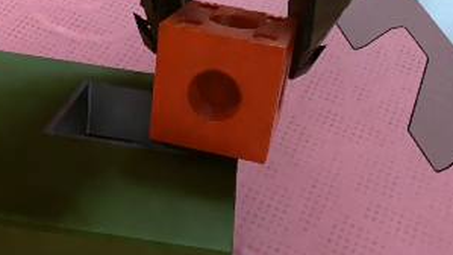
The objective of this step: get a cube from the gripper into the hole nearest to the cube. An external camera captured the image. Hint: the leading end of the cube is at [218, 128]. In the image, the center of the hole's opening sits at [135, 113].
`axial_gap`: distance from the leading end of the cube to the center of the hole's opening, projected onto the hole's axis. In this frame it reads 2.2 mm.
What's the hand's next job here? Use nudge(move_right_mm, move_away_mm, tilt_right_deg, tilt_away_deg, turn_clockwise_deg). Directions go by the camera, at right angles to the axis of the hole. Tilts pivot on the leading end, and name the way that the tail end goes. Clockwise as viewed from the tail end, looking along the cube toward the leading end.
nudge(-15.5, 7.1, 0, 0, -9)

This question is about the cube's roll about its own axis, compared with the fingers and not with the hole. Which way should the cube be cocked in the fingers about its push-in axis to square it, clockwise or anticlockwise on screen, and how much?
anticlockwise, 9.7°

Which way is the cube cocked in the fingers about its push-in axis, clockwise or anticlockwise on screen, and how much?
clockwise, 9.7°

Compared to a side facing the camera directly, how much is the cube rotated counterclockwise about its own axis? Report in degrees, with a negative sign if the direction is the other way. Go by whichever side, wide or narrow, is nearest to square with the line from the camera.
-9.1
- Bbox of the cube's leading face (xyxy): [148, 98, 279, 165]
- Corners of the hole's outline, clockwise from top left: [89, 82], [203, 99], [192, 151], [51, 130]
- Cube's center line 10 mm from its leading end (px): [226, 76]
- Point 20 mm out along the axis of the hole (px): [143, 9]
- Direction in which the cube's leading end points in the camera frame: [-0.13, 0.89, 0.43]
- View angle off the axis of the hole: 65.9°
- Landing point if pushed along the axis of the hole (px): [217, 139]
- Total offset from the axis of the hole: 17.1 mm
